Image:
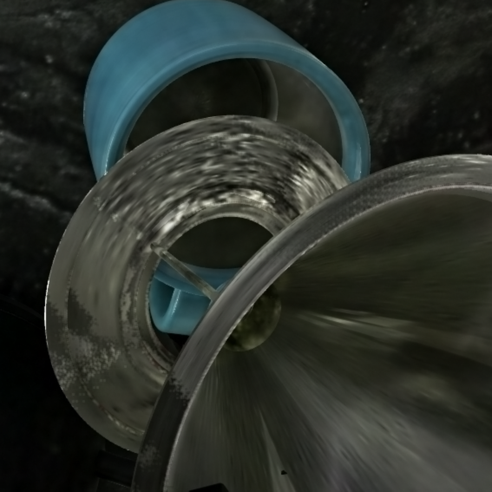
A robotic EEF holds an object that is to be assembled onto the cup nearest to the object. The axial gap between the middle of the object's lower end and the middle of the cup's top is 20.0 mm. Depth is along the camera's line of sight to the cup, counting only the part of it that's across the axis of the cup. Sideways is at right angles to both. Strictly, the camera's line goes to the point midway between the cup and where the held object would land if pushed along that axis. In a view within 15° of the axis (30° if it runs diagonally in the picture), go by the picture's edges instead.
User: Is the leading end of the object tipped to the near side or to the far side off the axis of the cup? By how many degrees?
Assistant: 1° to the far side

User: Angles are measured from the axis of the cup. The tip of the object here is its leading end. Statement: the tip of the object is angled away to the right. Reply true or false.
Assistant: false

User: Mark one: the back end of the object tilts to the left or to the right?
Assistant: right

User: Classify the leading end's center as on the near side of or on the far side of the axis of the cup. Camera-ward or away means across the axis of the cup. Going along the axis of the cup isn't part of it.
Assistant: far side

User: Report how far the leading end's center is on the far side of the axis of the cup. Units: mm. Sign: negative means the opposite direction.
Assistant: 18

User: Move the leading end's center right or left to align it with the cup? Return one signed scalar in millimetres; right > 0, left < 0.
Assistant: 21

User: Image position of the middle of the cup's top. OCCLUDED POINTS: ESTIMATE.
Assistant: [241, 178]

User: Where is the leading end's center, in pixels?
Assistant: [220, 291]

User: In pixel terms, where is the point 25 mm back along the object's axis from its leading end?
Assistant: [264, 326]

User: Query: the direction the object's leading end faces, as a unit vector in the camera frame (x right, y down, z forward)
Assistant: [-0.41, -0.18, 0.90]

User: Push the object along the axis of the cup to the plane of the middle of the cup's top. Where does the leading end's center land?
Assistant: [205, 257]

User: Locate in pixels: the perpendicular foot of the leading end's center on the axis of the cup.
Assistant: [259, 205]

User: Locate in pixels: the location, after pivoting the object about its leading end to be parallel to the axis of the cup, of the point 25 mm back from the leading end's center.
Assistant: [242, 342]
